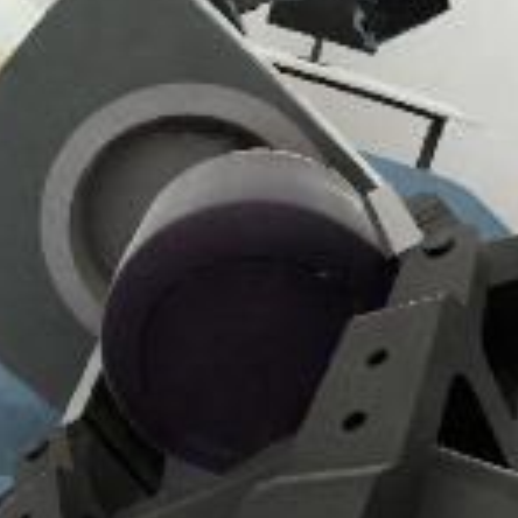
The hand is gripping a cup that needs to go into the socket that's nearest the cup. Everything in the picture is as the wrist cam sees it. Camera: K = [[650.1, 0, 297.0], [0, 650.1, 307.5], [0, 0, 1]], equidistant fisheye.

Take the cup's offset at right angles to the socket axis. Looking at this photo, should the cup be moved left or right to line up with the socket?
It should be moved left.

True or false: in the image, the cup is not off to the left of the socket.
True
